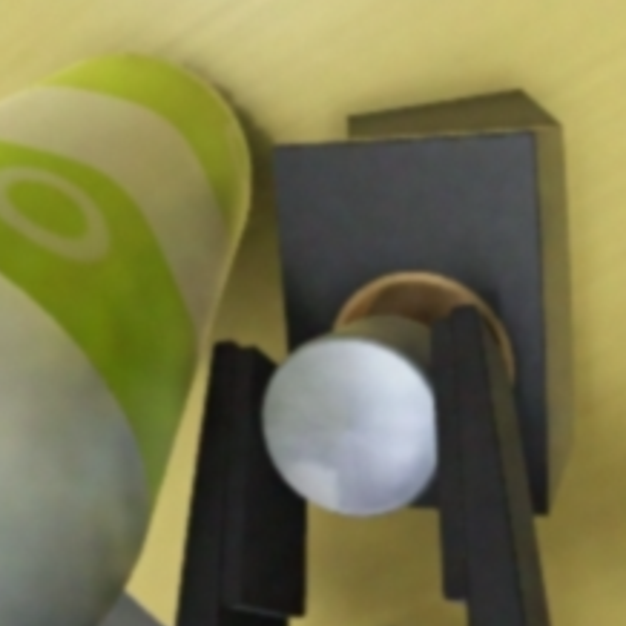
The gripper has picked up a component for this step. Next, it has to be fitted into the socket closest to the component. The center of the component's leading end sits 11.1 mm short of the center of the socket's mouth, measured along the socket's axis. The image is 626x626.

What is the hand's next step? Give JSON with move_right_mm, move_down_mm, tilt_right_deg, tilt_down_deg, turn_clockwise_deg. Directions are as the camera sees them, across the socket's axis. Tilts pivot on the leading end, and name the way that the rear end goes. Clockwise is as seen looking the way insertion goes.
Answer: {"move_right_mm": 1.8, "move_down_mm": -2.2, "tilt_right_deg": -5, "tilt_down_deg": 6, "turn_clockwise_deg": 0}
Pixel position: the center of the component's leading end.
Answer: (388,395)
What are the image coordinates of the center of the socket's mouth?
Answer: (418,366)
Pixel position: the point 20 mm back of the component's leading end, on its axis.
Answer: (353,426)
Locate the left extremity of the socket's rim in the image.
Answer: (336,357)
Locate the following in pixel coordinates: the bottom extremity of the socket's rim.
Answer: (417,446)
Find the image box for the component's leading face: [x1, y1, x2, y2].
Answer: [309, 314, 471, 473]
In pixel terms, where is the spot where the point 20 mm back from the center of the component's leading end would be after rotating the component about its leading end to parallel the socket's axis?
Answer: (342,437)
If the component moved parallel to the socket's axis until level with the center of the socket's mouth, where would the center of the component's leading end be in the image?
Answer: (409,376)
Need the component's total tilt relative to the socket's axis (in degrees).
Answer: 7.8°
